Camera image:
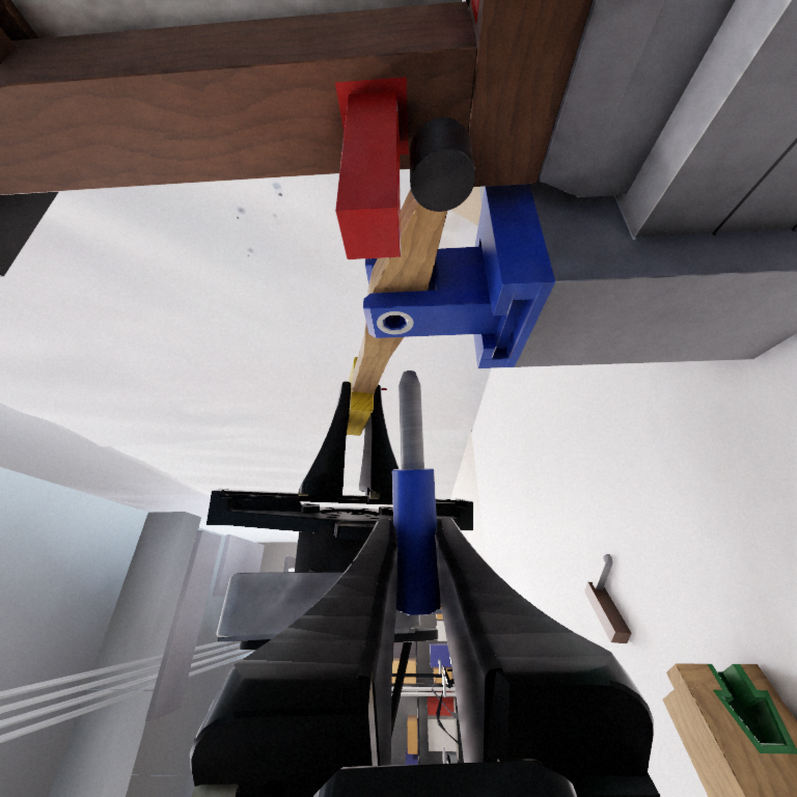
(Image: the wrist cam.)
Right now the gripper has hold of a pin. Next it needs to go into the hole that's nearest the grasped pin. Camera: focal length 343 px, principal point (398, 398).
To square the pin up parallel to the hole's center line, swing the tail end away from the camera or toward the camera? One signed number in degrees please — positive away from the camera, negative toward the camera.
-15

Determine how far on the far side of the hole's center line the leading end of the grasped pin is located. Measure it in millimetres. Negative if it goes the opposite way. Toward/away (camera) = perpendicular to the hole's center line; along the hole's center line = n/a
-6

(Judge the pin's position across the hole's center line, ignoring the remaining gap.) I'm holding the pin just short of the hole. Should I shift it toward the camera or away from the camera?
I should shift it away from the camera.
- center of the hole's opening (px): (395, 323)
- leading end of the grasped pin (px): (409, 371)
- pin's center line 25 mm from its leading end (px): (411, 442)
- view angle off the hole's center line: 53°
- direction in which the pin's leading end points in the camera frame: [-0.03, -0.98, 0.17]
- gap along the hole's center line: 26 mm
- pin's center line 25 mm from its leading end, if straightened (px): (411, 438)
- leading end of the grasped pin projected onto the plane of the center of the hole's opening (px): (407, 312)
